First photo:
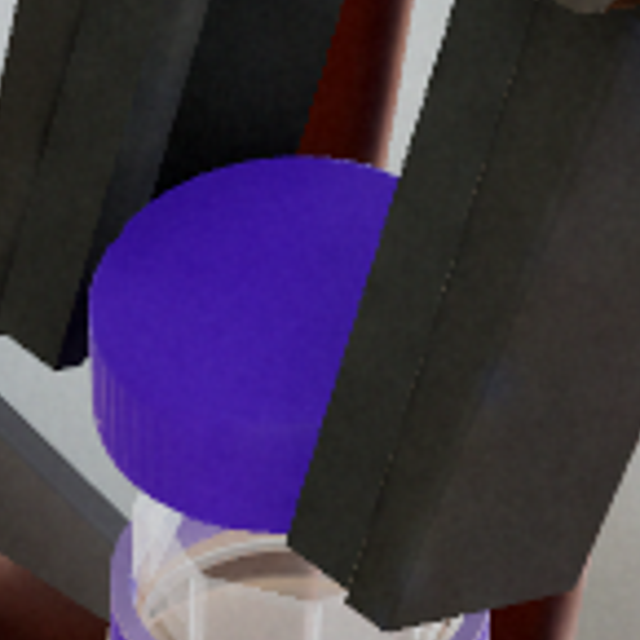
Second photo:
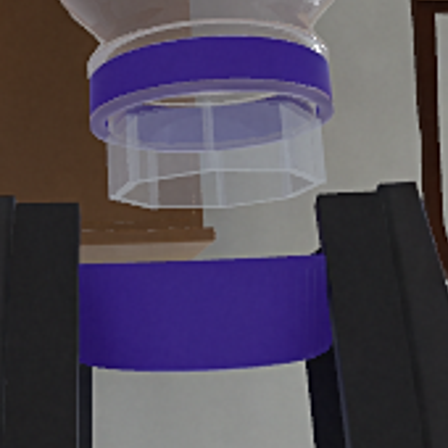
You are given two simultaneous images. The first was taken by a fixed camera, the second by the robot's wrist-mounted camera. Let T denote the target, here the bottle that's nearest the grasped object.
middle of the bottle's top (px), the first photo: x=302, y=499
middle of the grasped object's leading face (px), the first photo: x=295, y=391
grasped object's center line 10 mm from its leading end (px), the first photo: x=287, y=301
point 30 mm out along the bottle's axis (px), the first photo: x=311, y=213
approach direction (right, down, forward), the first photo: [0.04, 0.72, 0.69]
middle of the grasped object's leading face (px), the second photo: x=198, y=260
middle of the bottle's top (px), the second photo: x=217, y=190
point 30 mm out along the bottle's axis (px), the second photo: x=231, y=430
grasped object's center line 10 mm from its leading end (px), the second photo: x=201, y=341
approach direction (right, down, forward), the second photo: [-0.05, -0.95, 0.30]
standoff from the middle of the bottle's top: 8.8 mm
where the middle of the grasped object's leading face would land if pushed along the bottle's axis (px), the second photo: x=194, y=189
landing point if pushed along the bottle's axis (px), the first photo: x=292, y=473

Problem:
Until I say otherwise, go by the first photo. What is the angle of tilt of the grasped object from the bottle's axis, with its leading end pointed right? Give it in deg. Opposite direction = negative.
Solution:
5.0

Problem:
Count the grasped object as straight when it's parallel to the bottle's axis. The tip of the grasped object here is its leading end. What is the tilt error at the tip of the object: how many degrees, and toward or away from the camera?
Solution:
3.4° away from the camera

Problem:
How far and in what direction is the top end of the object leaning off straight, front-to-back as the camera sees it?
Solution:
3.4° toward the camera

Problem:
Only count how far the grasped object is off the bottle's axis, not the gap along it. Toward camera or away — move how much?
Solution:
3.2 mm toward the camera.

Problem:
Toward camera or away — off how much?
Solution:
3.2 mm away from the camera.

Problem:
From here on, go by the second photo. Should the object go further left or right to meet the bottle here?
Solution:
right

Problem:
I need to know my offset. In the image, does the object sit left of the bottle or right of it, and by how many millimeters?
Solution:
Left of it, 2.8 mm
